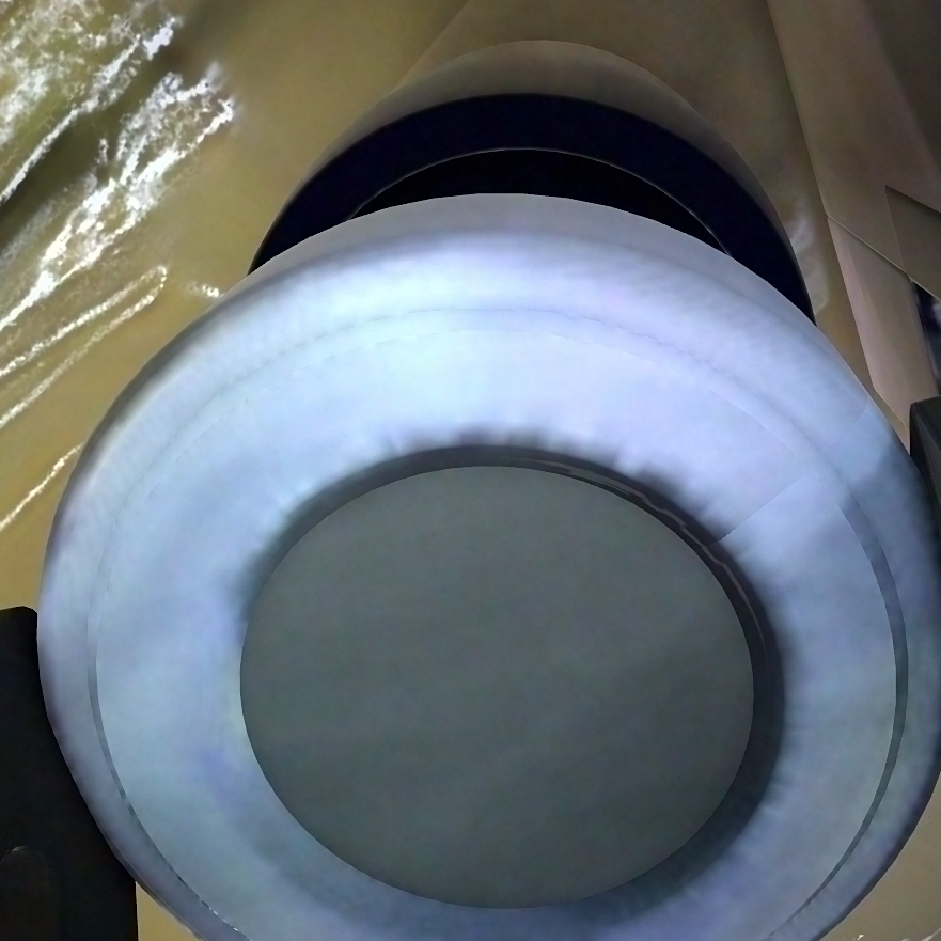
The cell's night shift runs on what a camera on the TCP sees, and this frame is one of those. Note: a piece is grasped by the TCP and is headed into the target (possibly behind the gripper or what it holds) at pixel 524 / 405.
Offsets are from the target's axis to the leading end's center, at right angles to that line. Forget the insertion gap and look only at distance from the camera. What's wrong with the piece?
Too close to the camera.
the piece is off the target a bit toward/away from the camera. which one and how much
toward, 4 mm
